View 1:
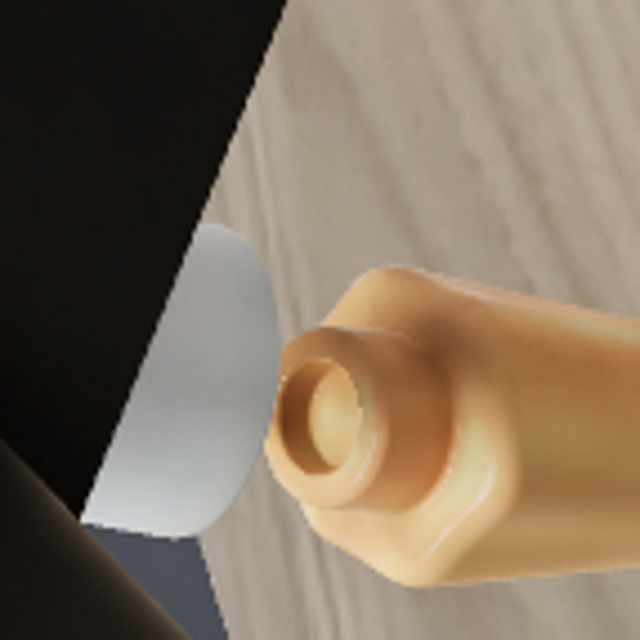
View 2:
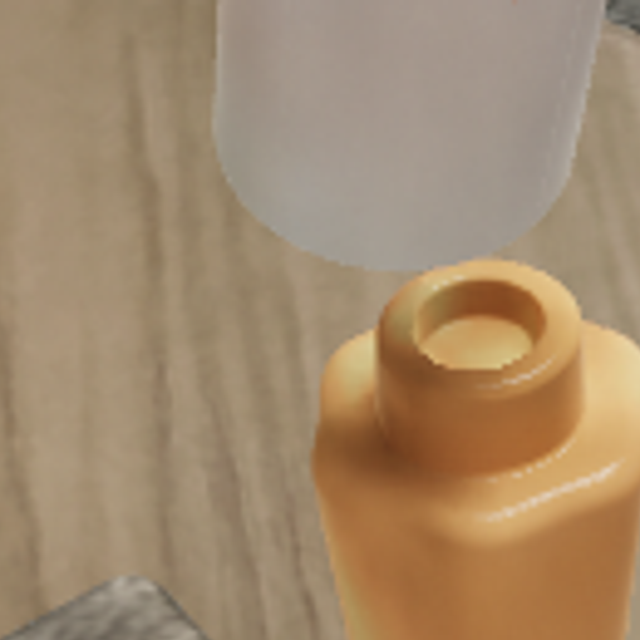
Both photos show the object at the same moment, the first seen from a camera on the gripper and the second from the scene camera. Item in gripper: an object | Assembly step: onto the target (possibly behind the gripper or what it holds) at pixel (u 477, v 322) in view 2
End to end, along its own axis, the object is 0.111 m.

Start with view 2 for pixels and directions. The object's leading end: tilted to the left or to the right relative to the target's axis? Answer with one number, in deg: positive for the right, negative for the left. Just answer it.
-8

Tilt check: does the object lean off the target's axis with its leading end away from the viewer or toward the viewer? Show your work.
If it were straight, the object would be seen about 52° from end-on
It's seen about 44° from end-on
Its rear end leans 52 - 44 = 8° toward the viewer, so its leading end points away from the viewer
Answer: Away
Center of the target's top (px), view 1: (316, 415)
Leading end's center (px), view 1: (195, 380)
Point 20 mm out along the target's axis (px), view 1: (48, 393)
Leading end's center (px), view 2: (393, 134)
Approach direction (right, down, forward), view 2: [0.12, 0.57, 0.81]
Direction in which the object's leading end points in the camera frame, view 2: [-0.01, 0.44, 0.90]
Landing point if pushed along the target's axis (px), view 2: (405, 331)
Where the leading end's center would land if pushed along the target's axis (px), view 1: (360, 395)

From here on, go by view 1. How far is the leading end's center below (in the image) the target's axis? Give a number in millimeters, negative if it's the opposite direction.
-1.4

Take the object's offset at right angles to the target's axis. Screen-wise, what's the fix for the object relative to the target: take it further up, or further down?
Take it further down on the screen.

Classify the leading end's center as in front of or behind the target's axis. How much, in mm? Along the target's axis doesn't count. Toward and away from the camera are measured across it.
In front, 3.5 mm

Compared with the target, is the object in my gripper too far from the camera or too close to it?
It's too close to the camera.
